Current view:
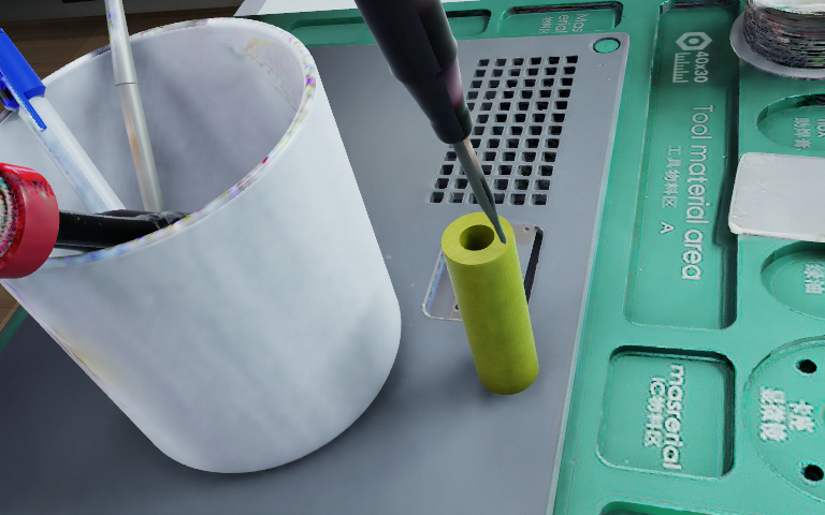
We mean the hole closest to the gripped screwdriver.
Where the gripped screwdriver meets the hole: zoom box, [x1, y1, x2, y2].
[410, 110, 580, 280]
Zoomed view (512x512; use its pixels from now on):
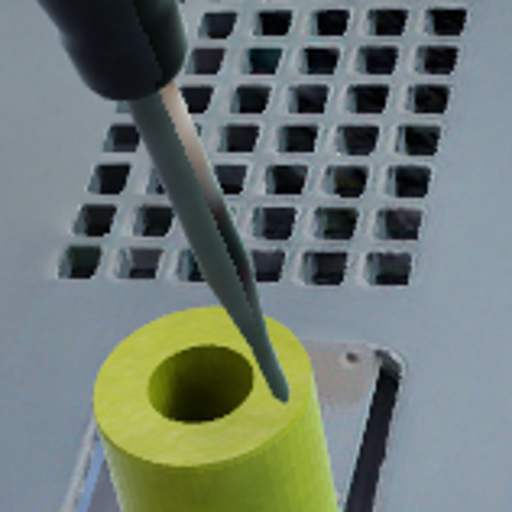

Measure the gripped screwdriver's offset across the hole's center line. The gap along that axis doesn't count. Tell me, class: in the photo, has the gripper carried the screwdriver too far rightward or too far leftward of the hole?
It has carried it too far rightward.

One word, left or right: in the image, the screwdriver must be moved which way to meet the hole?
left

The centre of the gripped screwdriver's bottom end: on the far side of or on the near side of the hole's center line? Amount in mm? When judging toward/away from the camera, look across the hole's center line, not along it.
4.5 mm to the near side

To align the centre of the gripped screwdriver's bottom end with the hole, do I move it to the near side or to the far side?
far side

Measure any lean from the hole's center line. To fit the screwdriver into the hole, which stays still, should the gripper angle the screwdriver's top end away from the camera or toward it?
Angle the top end 3 degrees away from the camera.

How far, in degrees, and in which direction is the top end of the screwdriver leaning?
8° to the left
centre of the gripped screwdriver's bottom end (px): [285, 401]
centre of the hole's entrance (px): [200, 383]
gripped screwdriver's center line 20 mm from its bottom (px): [205, 218]
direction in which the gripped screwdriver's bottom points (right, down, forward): [0.35, 0.59, 0.73]
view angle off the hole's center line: 45°
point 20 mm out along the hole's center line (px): [152, 180]
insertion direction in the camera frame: [0.22, 0.67, 0.71]
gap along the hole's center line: 0.9 mm
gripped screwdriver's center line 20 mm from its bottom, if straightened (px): [243, 194]
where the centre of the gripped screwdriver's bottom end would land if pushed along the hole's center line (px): [287, 409]
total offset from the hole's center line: 7.3 mm
